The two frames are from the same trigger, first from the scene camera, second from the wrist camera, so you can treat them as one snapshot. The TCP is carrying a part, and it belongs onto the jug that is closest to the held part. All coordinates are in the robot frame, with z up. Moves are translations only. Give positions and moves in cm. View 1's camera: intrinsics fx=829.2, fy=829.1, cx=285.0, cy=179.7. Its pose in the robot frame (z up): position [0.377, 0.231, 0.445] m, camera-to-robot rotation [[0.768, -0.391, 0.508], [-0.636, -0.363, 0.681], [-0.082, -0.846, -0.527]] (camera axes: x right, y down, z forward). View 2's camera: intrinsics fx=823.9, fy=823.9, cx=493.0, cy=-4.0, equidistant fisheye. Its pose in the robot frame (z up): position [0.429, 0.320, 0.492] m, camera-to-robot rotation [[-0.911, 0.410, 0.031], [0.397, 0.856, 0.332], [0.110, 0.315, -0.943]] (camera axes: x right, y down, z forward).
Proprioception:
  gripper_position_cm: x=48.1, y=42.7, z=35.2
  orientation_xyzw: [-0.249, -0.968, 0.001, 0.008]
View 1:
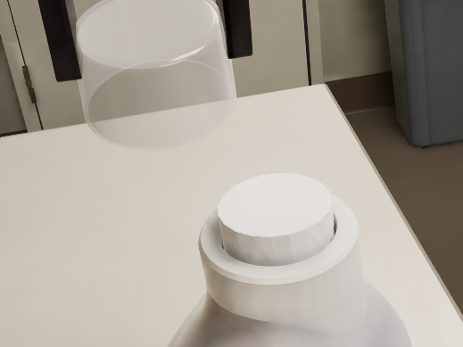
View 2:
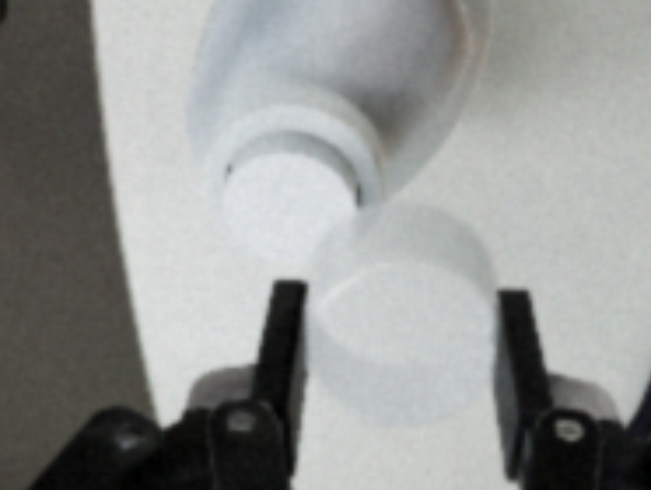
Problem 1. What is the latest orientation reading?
[-0.249, -0.968, 0.001, 0.008]
